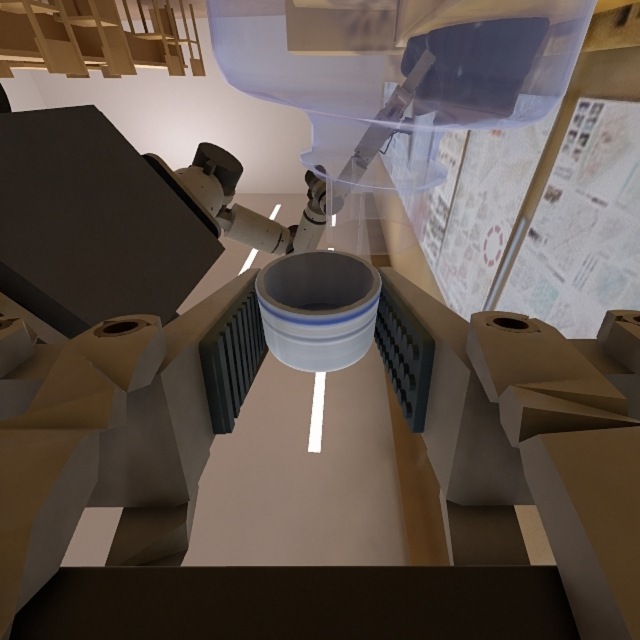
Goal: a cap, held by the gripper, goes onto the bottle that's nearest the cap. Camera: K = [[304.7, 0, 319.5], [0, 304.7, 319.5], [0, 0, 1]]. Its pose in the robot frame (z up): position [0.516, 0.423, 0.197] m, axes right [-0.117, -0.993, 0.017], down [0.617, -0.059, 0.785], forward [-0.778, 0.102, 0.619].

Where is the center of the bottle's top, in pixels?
(373, 234)
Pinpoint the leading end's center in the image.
(318, 277)
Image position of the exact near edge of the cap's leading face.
(311, 316)
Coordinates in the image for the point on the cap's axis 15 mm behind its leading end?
(319, 320)
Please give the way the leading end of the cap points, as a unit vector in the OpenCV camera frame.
[-0.02, -0.78, -0.63]
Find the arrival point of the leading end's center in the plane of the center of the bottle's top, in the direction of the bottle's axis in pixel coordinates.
(317, 253)
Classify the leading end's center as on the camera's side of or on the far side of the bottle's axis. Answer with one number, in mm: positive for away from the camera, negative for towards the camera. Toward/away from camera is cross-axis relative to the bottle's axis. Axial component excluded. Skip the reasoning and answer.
-13.2
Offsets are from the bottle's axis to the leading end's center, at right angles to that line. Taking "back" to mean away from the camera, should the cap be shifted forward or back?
back
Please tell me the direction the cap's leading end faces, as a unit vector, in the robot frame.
[0.02, 0.00, -1.00]
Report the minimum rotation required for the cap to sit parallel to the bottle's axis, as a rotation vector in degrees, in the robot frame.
[0, 1, 0]
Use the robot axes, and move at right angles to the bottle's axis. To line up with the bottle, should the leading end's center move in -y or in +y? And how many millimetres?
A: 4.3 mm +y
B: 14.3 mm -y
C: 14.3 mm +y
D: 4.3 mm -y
B
